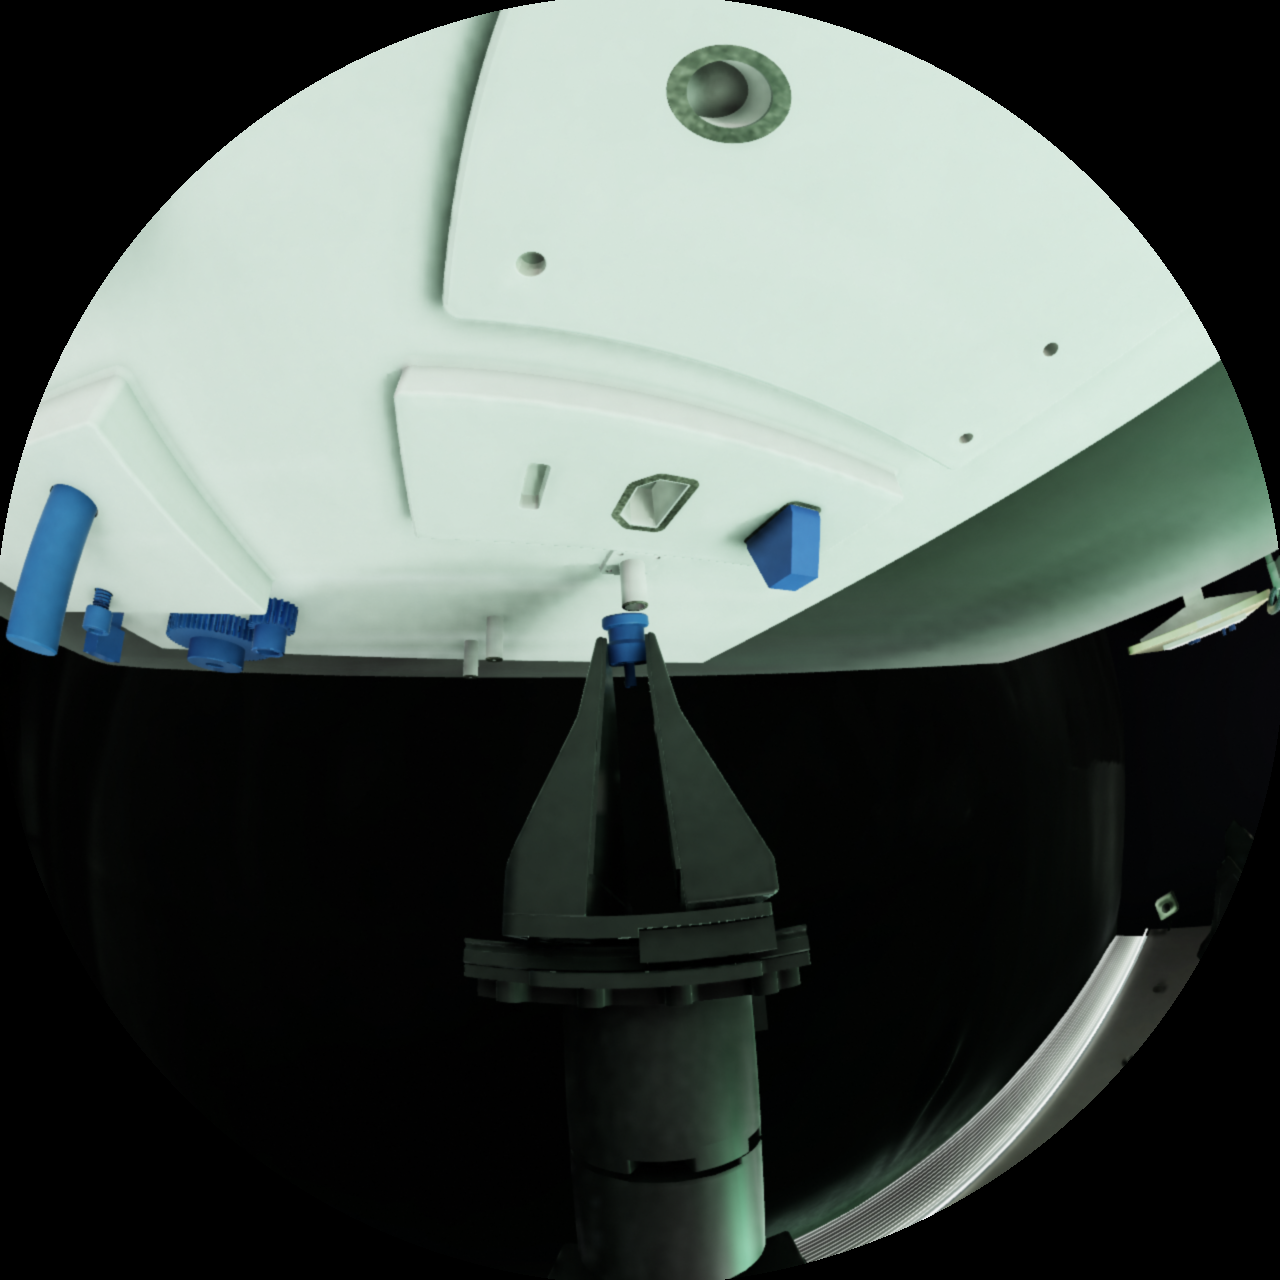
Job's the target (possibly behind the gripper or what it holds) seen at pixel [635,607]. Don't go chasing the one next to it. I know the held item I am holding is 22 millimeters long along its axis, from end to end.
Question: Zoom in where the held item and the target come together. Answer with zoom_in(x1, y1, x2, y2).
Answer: zoom_in(540, 590, 680, 730)
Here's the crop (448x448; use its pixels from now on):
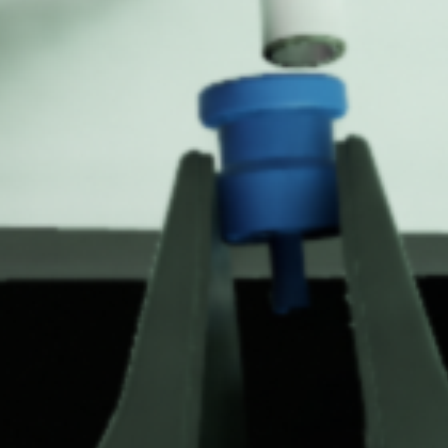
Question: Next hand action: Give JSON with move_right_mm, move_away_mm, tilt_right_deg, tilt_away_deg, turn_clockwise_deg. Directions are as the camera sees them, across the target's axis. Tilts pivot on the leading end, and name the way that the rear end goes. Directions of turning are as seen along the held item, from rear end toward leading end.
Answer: {"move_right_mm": 3.5, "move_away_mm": 0.3, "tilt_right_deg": -1, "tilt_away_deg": -8, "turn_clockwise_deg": 0}
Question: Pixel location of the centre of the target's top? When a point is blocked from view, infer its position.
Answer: (305, 54)
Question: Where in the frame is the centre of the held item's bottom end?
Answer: (271, 85)
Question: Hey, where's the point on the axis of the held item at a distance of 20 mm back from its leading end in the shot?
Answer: (289, 289)
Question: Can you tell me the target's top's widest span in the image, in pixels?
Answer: 86 px
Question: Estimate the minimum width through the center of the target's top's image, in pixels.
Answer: 29 px
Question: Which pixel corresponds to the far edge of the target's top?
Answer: (305, 69)
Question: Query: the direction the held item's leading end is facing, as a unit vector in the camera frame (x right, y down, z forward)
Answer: [-0.09, -0.99, 0.14]
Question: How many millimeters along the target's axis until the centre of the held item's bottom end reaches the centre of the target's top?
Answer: 3.0 mm
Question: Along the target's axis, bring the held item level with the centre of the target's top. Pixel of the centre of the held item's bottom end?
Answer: (269, 56)
